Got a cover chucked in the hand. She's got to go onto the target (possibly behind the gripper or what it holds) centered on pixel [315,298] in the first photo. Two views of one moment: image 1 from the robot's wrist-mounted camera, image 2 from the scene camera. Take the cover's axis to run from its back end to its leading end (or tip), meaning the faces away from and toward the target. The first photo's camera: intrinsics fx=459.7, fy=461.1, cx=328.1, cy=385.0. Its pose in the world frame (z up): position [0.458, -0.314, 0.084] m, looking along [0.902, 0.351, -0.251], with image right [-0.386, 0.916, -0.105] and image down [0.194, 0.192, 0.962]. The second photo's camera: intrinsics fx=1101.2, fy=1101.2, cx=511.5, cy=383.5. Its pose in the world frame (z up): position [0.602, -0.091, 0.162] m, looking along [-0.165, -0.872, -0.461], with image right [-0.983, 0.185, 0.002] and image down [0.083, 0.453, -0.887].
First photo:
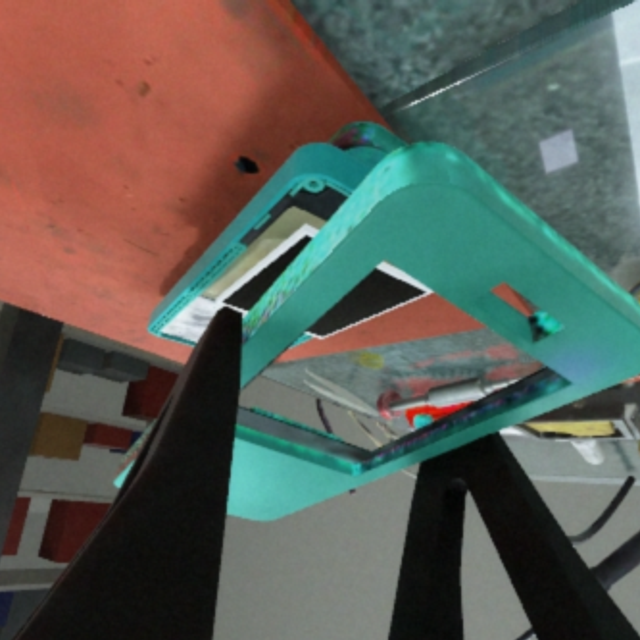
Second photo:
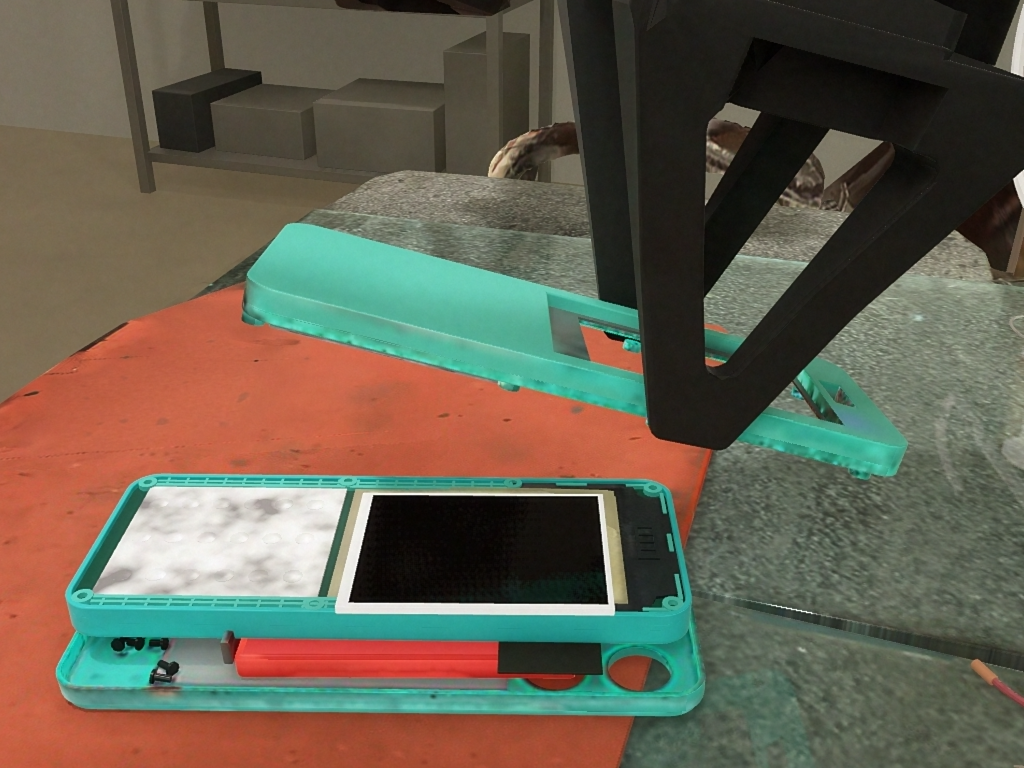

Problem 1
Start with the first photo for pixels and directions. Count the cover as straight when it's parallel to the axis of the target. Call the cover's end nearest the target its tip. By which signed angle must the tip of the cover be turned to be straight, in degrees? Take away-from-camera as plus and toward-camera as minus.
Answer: -17°
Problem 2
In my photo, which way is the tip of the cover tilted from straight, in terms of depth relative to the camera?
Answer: Away from the camera
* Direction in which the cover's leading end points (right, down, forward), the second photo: [-0.26, 0.91, 0.33]
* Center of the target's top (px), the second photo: (478, 545)
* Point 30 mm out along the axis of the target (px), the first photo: (302, 400)
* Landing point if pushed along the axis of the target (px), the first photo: (313, 264)
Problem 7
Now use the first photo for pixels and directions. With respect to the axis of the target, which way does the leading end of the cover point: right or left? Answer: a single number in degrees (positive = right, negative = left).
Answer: -1
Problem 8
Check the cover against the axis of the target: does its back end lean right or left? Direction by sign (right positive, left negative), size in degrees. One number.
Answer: 1
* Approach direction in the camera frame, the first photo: [0.11, -0.96, 0.25]
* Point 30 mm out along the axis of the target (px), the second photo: (477, 419)
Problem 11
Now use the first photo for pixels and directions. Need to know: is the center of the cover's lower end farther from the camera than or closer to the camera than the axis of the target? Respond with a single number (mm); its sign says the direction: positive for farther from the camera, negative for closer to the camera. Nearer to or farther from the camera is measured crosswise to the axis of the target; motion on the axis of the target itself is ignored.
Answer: -19.3
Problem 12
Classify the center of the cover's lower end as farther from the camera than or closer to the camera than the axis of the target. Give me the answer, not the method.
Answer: Closer
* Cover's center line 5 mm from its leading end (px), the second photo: (565, 341)
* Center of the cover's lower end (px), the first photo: (295, 411)
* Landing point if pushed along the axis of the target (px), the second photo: (555, 516)
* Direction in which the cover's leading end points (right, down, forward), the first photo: [0.06, -0.85, 0.52]
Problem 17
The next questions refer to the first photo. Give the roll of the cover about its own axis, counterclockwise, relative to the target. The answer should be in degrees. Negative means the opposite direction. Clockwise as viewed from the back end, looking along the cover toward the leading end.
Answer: 1
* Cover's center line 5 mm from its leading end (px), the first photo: (292, 431)
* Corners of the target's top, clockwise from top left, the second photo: (361, 490), (604, 492), (616, 609), (332, 606)
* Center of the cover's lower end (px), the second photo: (558, 363)
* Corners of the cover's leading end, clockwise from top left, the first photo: (378, 139), (624, 325), (268, 496), (117, 457)
